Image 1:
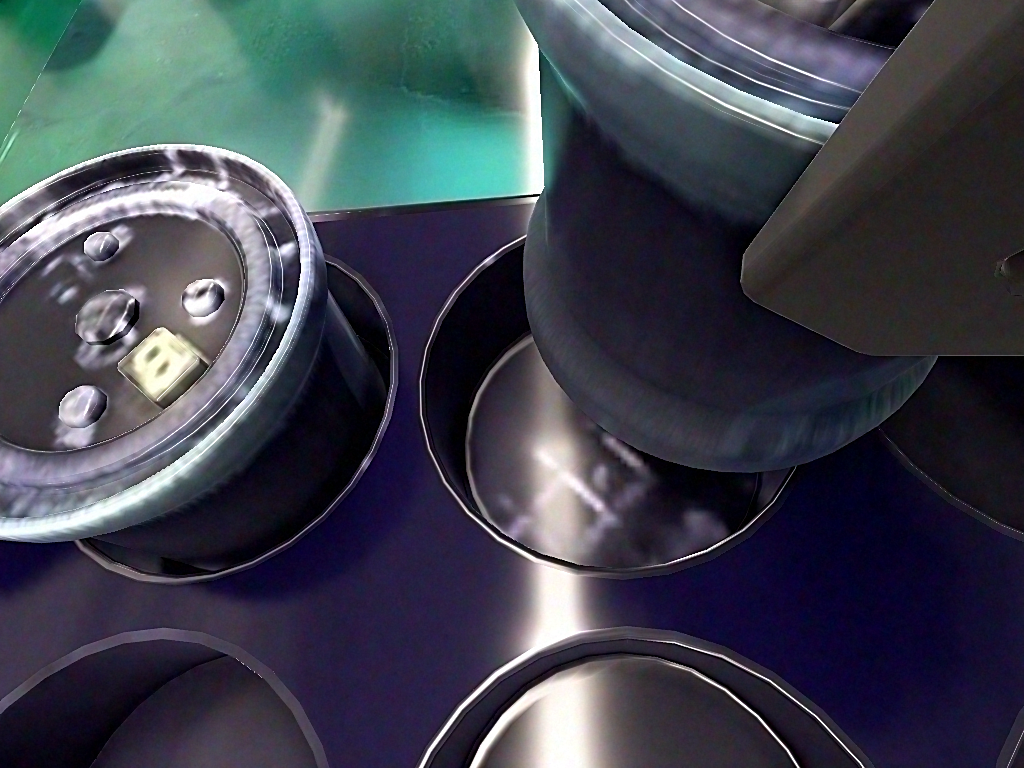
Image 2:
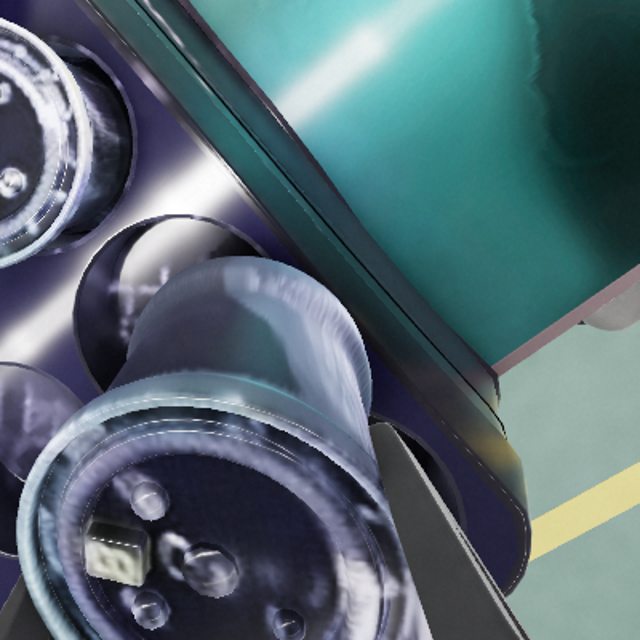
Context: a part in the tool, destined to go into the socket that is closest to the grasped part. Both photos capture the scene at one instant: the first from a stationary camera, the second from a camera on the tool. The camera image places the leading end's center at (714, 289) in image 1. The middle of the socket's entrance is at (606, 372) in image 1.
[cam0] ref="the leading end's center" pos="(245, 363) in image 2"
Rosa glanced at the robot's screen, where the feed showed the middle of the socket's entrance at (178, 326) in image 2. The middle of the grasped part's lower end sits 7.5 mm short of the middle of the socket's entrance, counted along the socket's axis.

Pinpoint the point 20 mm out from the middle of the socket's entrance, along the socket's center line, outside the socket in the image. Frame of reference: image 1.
(608, 315)
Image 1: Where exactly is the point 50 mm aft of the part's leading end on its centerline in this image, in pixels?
(827, 57)
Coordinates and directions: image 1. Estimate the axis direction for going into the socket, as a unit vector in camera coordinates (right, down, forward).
[0.12, 0.45, 0.88]
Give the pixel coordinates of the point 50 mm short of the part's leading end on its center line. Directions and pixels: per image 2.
(224, 486)
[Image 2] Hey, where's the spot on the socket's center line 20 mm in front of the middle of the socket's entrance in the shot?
(164, 350)
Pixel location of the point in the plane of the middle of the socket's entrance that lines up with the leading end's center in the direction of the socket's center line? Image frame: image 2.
(247, 353)
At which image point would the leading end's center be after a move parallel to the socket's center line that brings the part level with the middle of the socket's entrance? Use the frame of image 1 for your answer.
(708, 311)
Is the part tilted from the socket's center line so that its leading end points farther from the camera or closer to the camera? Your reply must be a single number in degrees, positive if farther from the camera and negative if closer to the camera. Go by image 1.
4
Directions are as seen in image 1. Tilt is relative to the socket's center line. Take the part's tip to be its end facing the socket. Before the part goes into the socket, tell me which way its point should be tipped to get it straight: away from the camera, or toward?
Toward
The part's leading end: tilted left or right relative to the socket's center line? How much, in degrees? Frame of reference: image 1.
Left, 5°
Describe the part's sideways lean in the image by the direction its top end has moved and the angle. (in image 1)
Right, 5°
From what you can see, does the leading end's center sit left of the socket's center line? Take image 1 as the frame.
No
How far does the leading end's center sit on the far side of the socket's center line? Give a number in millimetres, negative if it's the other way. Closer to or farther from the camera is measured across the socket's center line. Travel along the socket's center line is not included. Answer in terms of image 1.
17
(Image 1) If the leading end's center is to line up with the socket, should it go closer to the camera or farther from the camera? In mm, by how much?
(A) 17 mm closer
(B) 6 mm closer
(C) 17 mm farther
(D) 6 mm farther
A
